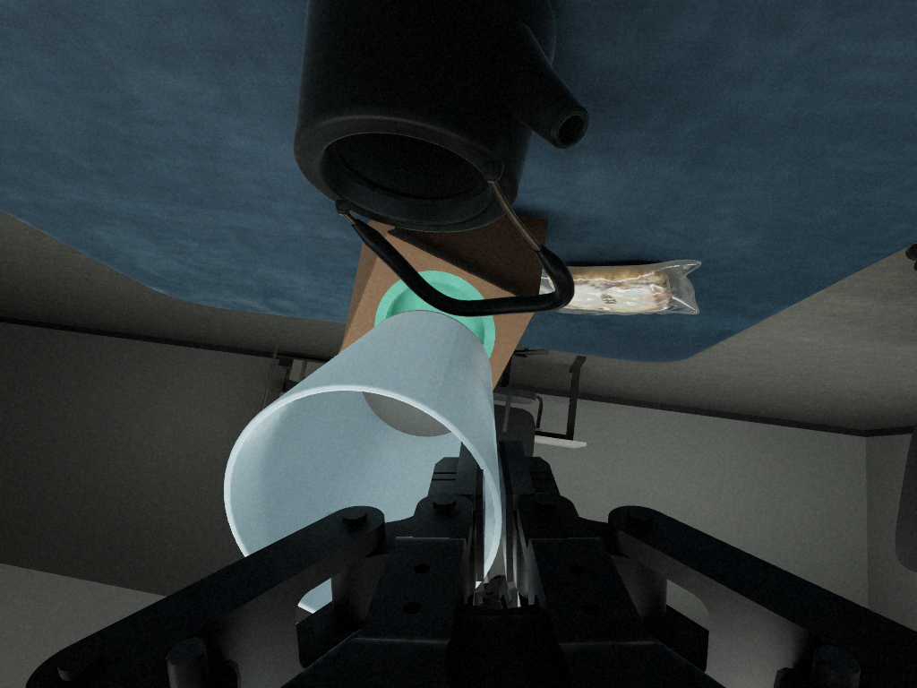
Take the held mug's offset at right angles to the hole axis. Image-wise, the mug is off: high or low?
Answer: High
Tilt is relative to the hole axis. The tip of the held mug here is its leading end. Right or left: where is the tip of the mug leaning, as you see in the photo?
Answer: left
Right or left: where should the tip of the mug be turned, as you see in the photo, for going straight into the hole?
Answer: right
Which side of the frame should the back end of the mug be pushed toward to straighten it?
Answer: Left
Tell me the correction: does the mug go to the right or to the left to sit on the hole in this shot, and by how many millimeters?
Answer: To the left, 14.6 millimeters
